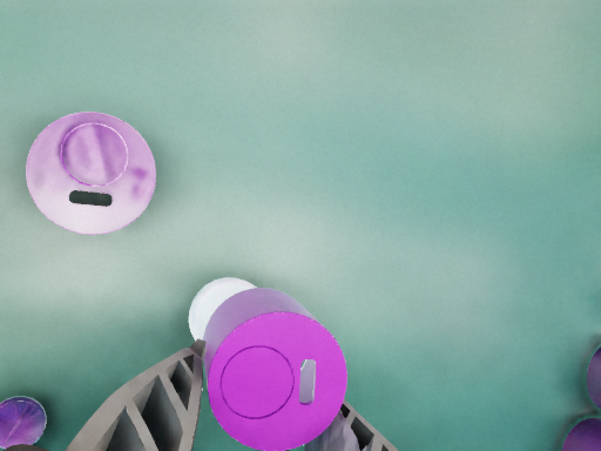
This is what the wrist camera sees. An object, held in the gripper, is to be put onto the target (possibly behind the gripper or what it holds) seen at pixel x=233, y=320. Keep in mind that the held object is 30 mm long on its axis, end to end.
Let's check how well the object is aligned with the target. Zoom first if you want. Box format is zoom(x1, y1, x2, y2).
zoom(140, 221, 370, 451)
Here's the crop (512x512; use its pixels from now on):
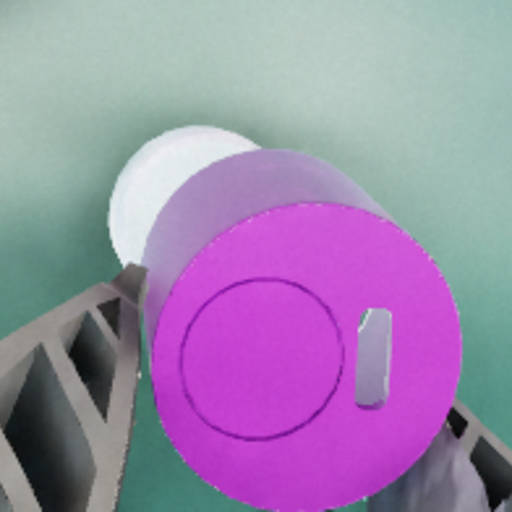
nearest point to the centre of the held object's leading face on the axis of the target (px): [255, 259]
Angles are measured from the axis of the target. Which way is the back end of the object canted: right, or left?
It's canted left.
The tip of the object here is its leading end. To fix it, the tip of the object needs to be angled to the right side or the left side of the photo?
It needs to be angled to the left side.
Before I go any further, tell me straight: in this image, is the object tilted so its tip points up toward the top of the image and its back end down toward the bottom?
Yes
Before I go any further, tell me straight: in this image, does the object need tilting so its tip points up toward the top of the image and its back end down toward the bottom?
No
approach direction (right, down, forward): [-0.33, -0.02, 0.94]
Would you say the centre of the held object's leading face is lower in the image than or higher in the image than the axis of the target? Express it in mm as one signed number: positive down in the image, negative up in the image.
+1
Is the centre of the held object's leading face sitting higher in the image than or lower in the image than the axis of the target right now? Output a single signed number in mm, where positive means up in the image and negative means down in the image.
-1
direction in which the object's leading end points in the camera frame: [-0.20, -0.05, 0.98]
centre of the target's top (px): [209, 222]
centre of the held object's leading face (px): [266, 272]
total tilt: 8°
